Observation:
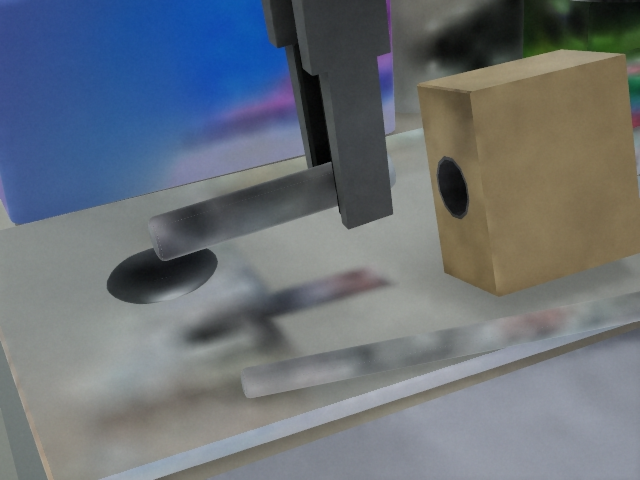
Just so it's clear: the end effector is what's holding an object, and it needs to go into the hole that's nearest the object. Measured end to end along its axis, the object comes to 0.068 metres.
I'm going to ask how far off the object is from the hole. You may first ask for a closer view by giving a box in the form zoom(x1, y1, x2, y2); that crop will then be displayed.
zoom(230, 0, 540, 310)
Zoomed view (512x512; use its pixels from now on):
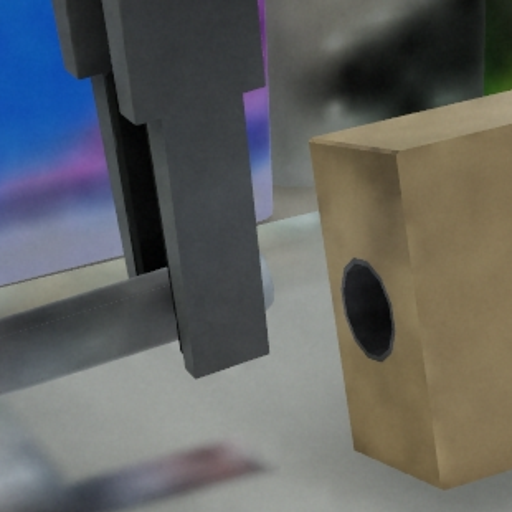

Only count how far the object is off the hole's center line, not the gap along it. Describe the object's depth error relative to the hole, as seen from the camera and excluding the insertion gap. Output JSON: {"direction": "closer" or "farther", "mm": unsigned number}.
{"direction": "closer", "mm": 2.0}

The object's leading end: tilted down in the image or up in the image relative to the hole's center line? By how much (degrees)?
3° up

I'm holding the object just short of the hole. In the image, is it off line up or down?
up

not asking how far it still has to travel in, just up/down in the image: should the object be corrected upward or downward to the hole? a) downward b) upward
a

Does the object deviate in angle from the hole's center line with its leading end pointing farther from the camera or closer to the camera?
Closer
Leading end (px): (261, 275)
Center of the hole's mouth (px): (367, 310)
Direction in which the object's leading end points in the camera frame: [0.91, -0.30, 0.28]
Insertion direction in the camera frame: [0.91, -0.25, 0.33]
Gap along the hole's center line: 18.2 mm
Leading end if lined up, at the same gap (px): (272, 336)
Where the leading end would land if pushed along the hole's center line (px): (357, 250)
